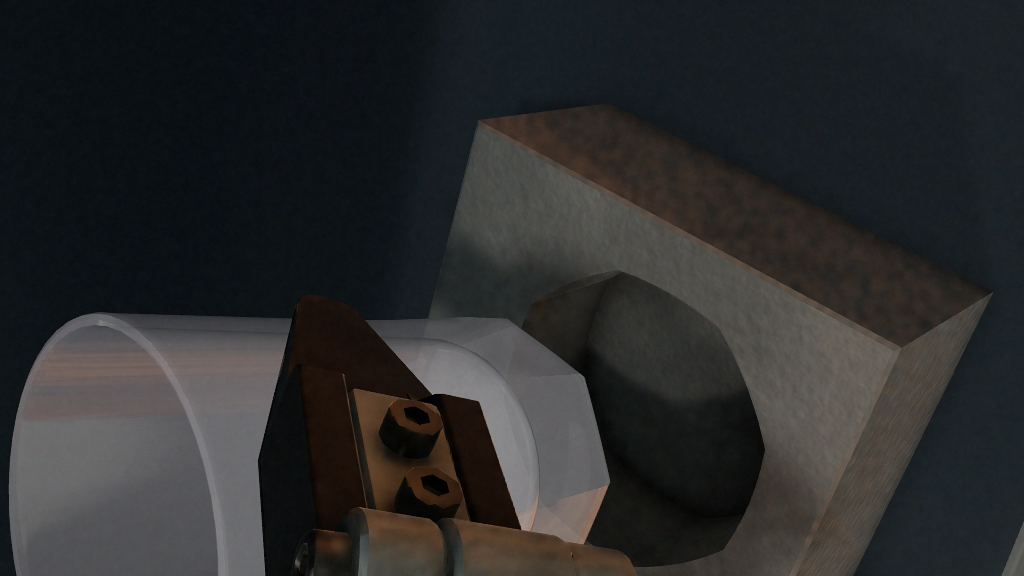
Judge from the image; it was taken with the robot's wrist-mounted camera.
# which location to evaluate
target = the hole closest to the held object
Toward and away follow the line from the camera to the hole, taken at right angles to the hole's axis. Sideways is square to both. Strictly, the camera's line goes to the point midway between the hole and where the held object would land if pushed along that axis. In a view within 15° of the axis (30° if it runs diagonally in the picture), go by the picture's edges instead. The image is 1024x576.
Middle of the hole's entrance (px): [623, 422]
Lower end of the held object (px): [512, 453]
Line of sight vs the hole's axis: 38.7°
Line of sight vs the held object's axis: 44.2°
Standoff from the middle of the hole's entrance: 3.1 mm
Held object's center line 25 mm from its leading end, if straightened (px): [402, 505]
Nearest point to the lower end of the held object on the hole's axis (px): [611, 428]
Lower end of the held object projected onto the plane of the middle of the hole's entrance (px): [524, 447]
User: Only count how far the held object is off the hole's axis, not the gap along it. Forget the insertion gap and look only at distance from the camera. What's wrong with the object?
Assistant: Too far from the camera.
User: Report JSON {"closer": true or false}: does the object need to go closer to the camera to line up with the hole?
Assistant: {"closer": true}
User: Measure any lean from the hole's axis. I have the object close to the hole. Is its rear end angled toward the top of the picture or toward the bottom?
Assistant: Top
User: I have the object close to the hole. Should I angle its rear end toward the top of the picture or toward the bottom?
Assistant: Bottom
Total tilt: 10.0°
